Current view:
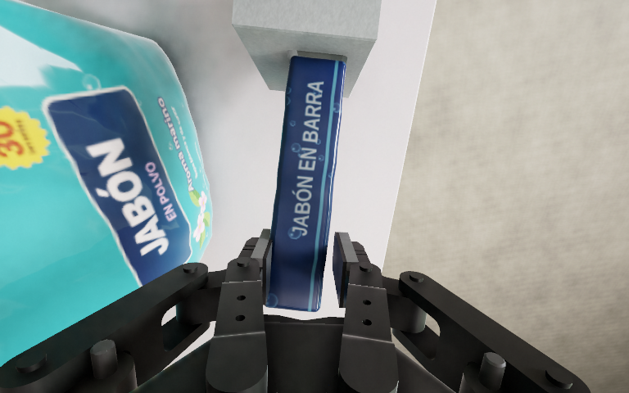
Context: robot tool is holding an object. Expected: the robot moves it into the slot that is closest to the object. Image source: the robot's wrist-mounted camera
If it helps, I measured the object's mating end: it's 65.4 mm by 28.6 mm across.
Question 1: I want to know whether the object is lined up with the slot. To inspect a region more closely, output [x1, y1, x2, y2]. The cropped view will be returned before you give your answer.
[110, 0, 490, 380]
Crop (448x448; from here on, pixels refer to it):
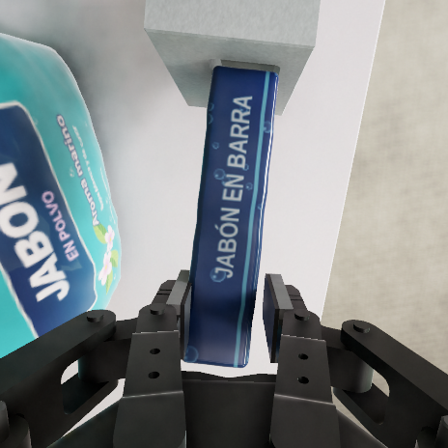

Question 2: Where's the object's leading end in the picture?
(244, 96)

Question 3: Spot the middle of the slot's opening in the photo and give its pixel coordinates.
(244, 87)

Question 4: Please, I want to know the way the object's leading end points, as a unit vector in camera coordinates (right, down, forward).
[0.11, -0.99, 0.01]

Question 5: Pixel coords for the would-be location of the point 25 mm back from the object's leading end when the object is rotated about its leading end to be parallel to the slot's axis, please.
(238, 147)

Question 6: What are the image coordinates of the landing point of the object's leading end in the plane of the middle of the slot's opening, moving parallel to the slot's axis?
(245, 86)

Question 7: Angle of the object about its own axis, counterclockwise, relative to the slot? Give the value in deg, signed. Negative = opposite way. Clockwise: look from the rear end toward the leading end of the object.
-1

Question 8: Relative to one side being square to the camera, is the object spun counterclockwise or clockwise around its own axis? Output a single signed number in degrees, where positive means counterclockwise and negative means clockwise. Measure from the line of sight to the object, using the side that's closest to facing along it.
0

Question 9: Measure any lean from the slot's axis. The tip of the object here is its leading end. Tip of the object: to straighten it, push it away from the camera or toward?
Toward

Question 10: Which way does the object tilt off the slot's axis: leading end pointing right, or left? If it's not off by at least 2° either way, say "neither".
neither

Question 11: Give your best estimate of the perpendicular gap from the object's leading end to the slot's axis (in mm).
2.9 mm
